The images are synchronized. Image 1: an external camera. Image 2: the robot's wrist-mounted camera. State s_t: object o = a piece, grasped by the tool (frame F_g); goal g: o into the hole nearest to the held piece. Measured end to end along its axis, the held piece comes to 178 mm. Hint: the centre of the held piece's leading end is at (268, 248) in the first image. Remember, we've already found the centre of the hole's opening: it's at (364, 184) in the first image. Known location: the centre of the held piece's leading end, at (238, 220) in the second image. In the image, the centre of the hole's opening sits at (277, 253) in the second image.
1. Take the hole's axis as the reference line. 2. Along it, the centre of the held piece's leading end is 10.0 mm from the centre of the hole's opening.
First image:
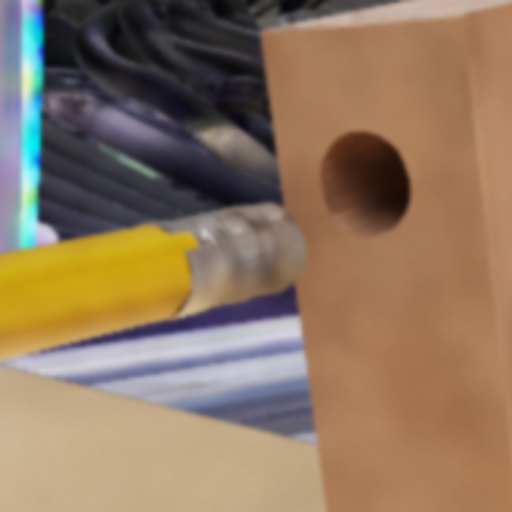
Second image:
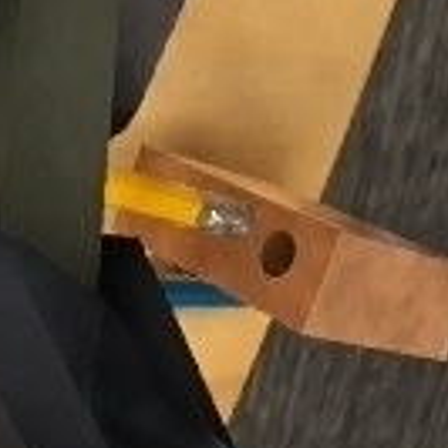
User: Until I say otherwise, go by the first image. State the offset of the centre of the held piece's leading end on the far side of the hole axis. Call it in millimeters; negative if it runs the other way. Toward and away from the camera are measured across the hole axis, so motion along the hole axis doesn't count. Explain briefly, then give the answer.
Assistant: The first image: leading end at (268, 248), hole at (364, 184)
The second image: leading end at (238, 220), hole at (277, 253)
Let g be the gap along the axis, d the offset away from the first image's camera, and s the offset downward in the first image
s ≈ 2.5 mm
In the first image it looks 9.5 mm out along the axis: 0.57 g + 0.82 d - 0.01 s = 9.5
In the second image it looks -4.4 mm across the axis (down is positive): -0.99 d + 0.11 s = -4.4
Solving: g = 9.9 mm, d = 4.7 mm
So: +4.7
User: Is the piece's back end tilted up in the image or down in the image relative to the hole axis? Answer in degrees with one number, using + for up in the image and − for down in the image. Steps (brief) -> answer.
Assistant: Leading end at (268, 248)
20 mm back along its center line: (114, 282)
If it were straight, that would be at (118, 302)
The difference has a component of 20.0 px up in the image
At about 13.03 px/mm, that's 20.0 / 13.03 = 1.5 mm
Its back end leans asin(1.5 / 20) = 4° that way, so its leading end points down in the image
So: +4
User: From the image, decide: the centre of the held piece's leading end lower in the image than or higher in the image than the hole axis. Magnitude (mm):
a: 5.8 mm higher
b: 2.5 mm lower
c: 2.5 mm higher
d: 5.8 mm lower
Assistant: b
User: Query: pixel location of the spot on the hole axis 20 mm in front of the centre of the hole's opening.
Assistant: (228, 229)
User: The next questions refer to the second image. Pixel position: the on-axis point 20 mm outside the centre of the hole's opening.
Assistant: (206, 235)
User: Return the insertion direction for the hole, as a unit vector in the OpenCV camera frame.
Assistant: [0.78, 0.27, 0.57]
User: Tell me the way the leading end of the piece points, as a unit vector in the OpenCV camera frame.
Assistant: [0.73, 0.26, 0.63]
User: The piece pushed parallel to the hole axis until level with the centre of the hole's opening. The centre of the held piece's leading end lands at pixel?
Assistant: (273, 230)
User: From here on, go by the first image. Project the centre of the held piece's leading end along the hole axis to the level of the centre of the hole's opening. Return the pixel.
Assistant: (333, 225)
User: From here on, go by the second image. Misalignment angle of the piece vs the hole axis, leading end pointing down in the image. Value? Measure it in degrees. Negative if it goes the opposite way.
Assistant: 0
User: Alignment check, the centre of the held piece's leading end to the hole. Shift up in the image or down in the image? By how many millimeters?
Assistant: Down, 4.3 mm
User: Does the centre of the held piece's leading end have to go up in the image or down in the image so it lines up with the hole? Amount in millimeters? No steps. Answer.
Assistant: Down, 4.3 mm
